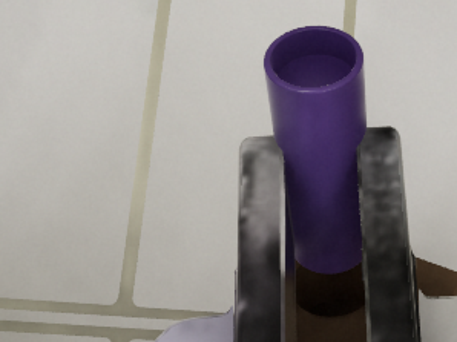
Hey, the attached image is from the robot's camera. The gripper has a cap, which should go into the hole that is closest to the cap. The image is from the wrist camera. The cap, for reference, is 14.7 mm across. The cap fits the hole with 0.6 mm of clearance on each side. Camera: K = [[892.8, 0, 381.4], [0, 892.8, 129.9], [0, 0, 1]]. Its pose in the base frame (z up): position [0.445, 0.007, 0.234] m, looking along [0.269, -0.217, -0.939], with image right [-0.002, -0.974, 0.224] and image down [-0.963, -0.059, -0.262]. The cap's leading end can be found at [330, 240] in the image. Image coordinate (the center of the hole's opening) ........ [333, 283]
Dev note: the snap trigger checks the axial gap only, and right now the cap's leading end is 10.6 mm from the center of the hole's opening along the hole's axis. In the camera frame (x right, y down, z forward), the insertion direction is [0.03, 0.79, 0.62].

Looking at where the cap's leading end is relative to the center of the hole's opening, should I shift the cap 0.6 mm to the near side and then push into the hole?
Not yet. Swing the cap's tail end 9° to the far side, pivoting on its leading end. Then make that move, and push it straight in.
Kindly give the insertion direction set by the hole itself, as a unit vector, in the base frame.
[-0.59, -0.21, -0.78]
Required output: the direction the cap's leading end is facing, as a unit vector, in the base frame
[-0.46, -0.21, -0.86]
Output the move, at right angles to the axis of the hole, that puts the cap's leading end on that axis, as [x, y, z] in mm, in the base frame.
[-0.5, 0.3, 0.3]
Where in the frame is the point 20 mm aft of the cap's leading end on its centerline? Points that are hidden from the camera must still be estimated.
[323, 166]
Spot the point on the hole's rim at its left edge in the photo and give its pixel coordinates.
[290, 287]
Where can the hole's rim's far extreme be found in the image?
[330, 252]
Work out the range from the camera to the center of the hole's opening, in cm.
16.8 cm
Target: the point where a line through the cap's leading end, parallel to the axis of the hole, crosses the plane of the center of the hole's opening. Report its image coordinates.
[334, 280]
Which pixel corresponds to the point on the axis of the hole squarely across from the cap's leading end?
[329, 242]
